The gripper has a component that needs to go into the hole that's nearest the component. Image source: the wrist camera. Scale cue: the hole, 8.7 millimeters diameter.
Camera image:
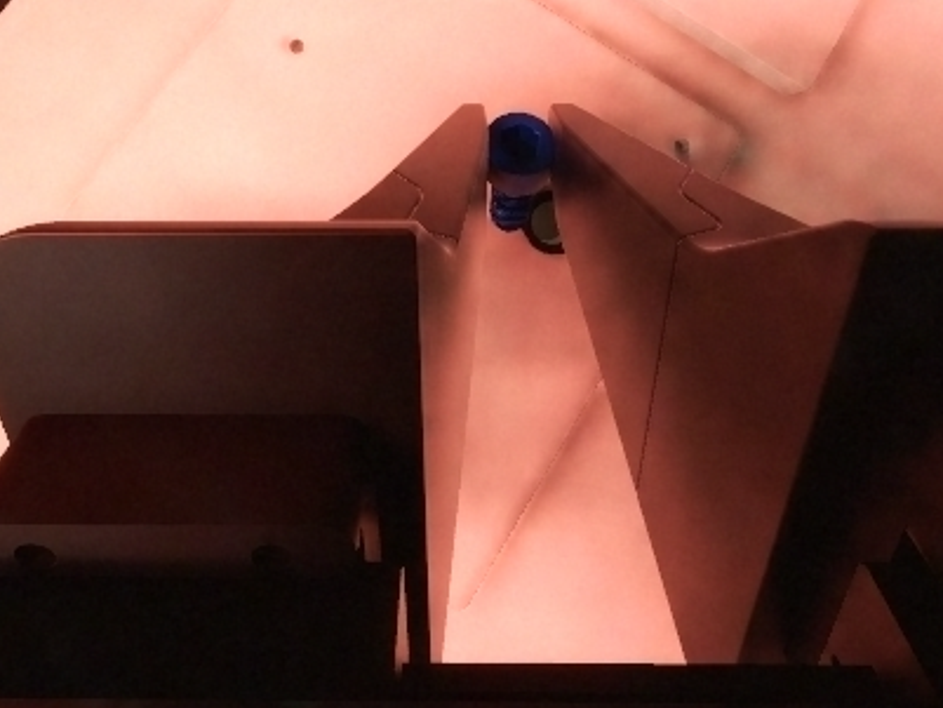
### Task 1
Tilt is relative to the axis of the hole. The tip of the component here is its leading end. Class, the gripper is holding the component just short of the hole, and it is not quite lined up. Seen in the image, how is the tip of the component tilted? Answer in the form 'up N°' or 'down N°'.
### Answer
down 26°
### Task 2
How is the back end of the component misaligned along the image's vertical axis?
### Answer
Tilted up
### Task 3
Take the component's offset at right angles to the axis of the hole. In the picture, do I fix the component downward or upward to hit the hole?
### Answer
Fix it downward in the picture.
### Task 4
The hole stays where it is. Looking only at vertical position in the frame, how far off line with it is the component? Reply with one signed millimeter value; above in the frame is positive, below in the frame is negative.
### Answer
+2.0 mm
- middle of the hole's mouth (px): [552, 222]
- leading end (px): [509, 213]
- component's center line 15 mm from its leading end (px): [514, 178]
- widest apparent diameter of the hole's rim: 44 px
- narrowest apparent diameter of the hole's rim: 41 px
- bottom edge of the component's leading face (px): [510, 232]
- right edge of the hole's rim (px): [573, 222]
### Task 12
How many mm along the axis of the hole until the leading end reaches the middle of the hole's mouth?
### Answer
Can't tell exactly from nearly end-on: about 0 to 10 mm. A look from the side would settle it.
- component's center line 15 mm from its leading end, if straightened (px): [516, 215]
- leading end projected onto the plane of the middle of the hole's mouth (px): [507, 212]
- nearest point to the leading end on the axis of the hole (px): [555, 223]
